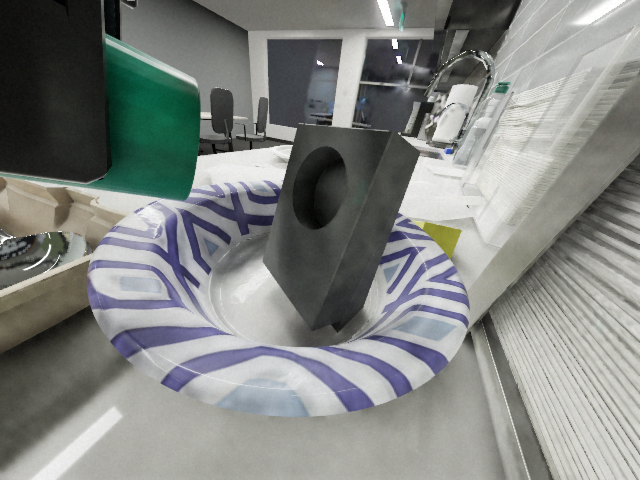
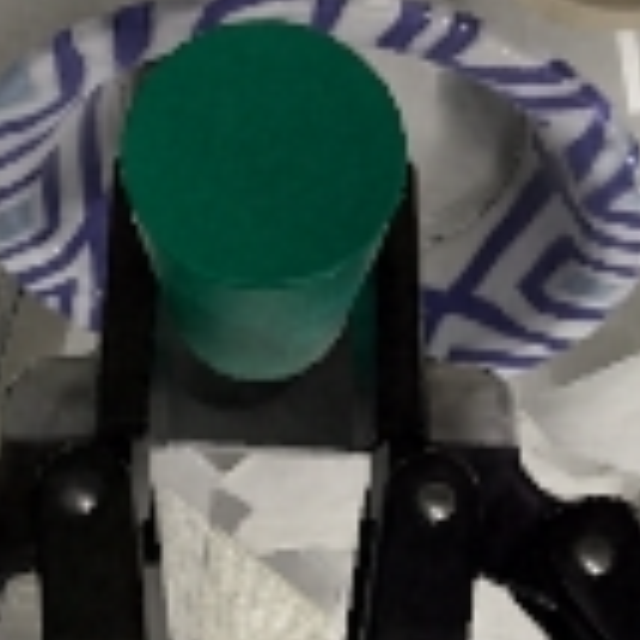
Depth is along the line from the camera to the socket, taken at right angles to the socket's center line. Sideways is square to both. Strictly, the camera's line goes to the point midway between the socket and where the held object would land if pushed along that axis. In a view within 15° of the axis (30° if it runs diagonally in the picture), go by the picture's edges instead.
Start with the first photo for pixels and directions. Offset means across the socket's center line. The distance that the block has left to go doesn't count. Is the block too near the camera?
No
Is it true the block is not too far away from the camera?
No
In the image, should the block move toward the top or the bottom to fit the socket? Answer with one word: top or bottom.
bottom
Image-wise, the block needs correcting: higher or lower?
Lower
